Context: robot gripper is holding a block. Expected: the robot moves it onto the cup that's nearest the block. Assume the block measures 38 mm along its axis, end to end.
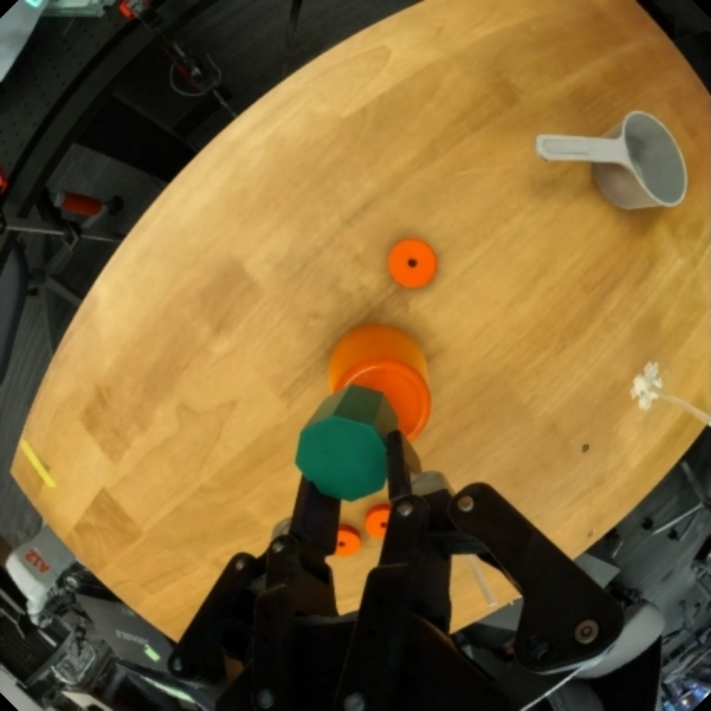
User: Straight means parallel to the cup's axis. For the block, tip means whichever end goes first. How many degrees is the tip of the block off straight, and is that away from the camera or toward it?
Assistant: 2°, toward the camera
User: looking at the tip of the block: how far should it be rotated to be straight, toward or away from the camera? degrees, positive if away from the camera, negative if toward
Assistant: +2°
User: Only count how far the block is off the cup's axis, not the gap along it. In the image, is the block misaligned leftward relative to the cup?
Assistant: Yes
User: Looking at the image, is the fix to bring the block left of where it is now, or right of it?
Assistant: The fix is to bring it right.
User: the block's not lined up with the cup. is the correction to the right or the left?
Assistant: to the right
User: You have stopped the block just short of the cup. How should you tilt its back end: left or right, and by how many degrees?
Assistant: Right, 8°
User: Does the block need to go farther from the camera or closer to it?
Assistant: Farther from the camera, by 2.4 mm.
